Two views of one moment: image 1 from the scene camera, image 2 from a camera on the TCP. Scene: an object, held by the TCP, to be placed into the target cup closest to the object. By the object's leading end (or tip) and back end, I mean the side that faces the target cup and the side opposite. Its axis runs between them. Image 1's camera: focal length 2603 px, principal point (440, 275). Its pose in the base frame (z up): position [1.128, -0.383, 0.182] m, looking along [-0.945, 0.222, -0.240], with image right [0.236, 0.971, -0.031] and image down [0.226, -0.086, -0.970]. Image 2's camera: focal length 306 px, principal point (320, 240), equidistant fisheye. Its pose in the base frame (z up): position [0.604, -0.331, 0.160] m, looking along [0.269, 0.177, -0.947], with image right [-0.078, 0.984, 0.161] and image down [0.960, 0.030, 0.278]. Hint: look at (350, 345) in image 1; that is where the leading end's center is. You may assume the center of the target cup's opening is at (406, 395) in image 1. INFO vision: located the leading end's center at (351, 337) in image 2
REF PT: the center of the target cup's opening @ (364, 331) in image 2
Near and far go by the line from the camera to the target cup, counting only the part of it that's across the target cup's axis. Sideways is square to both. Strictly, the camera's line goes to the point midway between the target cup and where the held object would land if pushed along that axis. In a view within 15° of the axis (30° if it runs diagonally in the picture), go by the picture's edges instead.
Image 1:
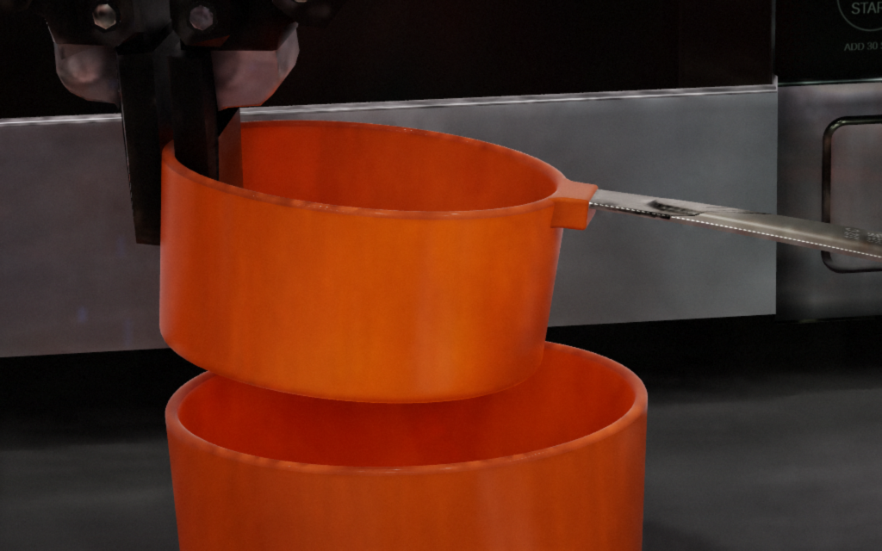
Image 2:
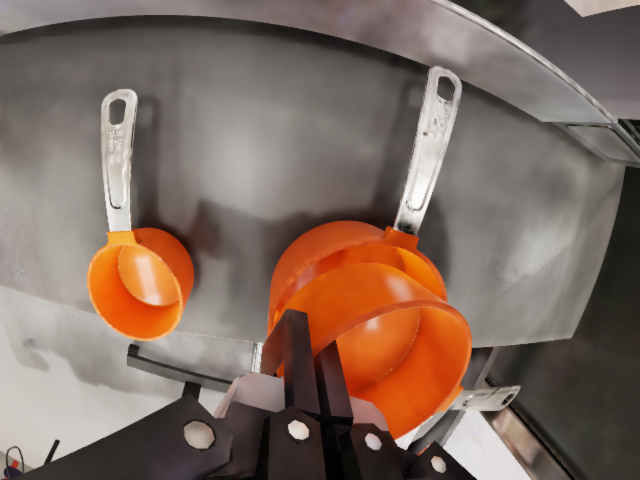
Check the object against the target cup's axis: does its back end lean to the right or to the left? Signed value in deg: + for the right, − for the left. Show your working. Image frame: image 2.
Leading end at (351, 337)
30 mm back along its center line: (381, 385)
If it were straight, that would be at (372, 384)
The difference has a component of 7.0 px to the right
At about 2.89 px/mm, that's 7.0 / 2.89 = 2.4 mm
Its back end leans asin(2.4 / 30) = 5° that way, so its leading end points to the left
Answer: 5

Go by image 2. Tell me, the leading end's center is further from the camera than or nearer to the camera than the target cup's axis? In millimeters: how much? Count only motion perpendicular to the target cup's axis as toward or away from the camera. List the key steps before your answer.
Image 2: leading end at (351, 337), target cup at (364, 331)
Image 1: leading end at (350, 345), target cup at (406, 395)
Let g be the gap along the axis, d the offset away from image 2's camera, and s the offset to the right in image 2
s ≈ -6.5 mm
In image 2 it looks -0.3 mm out along the axis: 0.61 g + 0.79 d + 0.03 s = -0.3
In image 1 it looks 9.4 mm out along the axis: 0.96 g - 0.21 d + 0.19 s = 9.4
Solving: g = 9.5 mm, d = -7.4 mm
Answer: 7.4 mm nearer

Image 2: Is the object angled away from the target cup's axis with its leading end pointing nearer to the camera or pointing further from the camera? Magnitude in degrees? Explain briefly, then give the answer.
If it were straight, the object would be seen about 38° from end-on
It's seen about 43° from end-on
Its back end leans 43 - 38 = 5° further from the camera, so its leading end points nearer to the camera
Answer: 5° nearer
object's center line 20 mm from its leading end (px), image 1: (360, 240)
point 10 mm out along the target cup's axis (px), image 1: (404, 342)
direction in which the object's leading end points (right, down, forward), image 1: [-0.09, 0.96, 0.25]
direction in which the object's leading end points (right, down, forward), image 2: [-0.27, -0.32, 0.91]
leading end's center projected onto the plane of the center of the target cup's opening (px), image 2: (346, 326)
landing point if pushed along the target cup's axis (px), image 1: (353, 395)
